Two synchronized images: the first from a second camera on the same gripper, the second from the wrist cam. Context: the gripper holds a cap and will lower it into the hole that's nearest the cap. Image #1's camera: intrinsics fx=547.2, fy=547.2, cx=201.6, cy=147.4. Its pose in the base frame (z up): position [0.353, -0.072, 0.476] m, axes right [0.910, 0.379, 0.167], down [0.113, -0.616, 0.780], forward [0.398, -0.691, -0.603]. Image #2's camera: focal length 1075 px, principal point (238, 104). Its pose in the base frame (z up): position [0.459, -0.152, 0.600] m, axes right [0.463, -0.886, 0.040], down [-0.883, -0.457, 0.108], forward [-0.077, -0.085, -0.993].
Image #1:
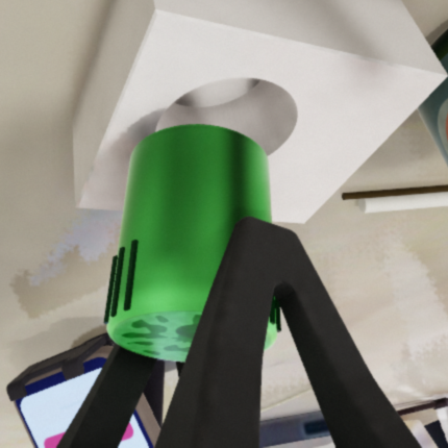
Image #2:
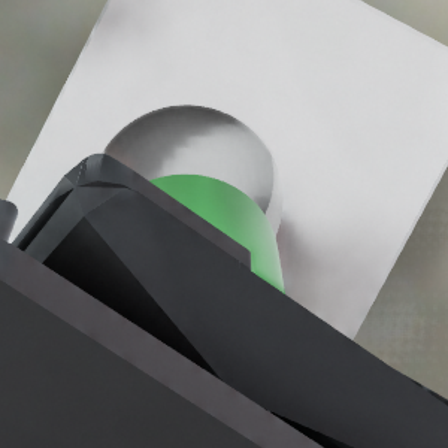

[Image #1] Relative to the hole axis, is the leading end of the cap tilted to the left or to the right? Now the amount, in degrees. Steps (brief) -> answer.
Leading end at (199, 166)
30 mm back along its center line: (194, 273)
If it were straight, that would be at (220, 270)
The difference has a component of 26.0 px to the left
At about 4.33 px/mm, that's 26.0 / 4.33 = 6.0 mm
Its back end leans asin(6.0 / 30) = 12° that way, so its leading end points to the right
So: Right, 12°
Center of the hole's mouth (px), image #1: (227, 129)
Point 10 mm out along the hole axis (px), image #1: (234, 158)
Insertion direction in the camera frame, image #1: [-0.17, -0.78, 0.60]
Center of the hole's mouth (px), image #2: (186, 201)
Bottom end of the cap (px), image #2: (185, 259)
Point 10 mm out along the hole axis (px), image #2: (186, 211)
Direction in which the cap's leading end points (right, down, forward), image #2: [-0.04, -0.31, 0.95]
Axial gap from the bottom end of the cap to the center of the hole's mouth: 10.7 mm
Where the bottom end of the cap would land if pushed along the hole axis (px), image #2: (185, 246)
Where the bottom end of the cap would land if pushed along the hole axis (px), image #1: (193, 135)
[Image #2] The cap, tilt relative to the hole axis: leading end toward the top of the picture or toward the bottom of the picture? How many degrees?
Up, 12°
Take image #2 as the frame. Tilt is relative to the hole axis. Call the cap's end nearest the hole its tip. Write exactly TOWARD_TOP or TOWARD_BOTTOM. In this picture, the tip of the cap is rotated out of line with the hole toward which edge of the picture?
TOWARD_TOP
